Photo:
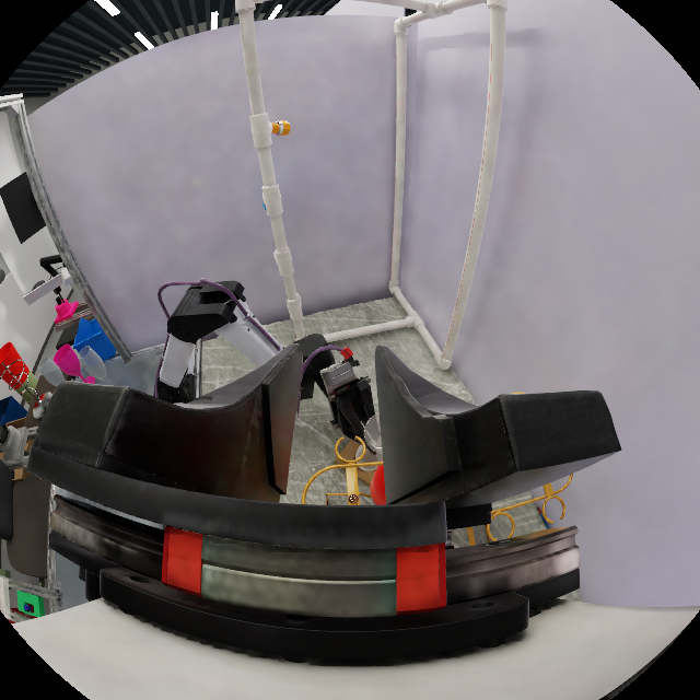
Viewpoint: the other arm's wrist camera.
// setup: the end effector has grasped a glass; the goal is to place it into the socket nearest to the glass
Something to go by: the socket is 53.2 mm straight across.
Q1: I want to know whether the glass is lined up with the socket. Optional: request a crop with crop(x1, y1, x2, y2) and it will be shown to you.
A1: crop(310, 380, 420, 490)
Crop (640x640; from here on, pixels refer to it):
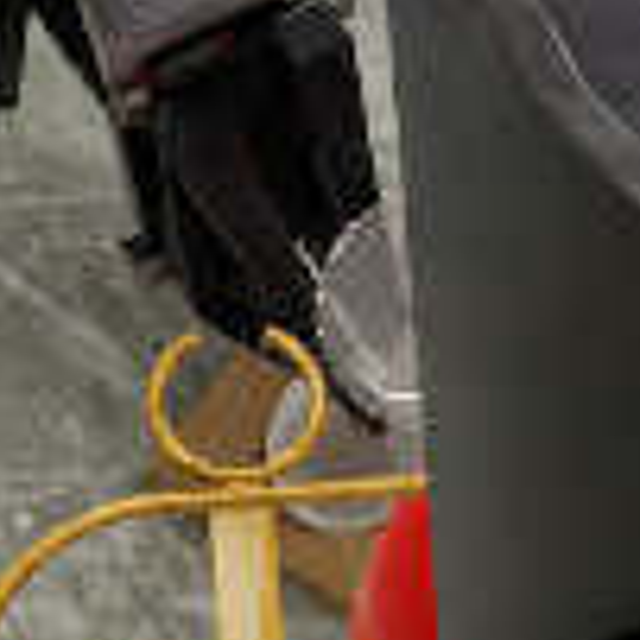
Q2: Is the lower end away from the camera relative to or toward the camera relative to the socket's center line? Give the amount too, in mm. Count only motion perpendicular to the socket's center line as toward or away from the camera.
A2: Unclear from this view: probably between 11.0 mm toward and 1.0 mm away. I'd look again from closer, or from another side.
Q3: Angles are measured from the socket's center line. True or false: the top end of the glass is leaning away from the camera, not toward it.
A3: False
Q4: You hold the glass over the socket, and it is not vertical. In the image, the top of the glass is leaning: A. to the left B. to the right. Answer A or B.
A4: B
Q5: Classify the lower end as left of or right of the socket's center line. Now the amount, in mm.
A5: Hard to tell from this view: somewhere between 2.0 mm left and 9.0 mm right. A closer look or another angle would help.
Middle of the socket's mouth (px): [323, 468]
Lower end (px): [334, 468]
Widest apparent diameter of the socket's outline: 140 px
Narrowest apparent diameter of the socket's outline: 127 px
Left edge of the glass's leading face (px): [270, 460]
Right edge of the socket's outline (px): [392, 474]
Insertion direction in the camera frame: [0.01, 0.68, 0.74]
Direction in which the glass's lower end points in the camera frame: [-0.08, 0.52, 0.85]
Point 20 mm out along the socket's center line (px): [325, 448]
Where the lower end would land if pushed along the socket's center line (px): [333, 475]
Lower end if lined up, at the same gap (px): [323, 460]
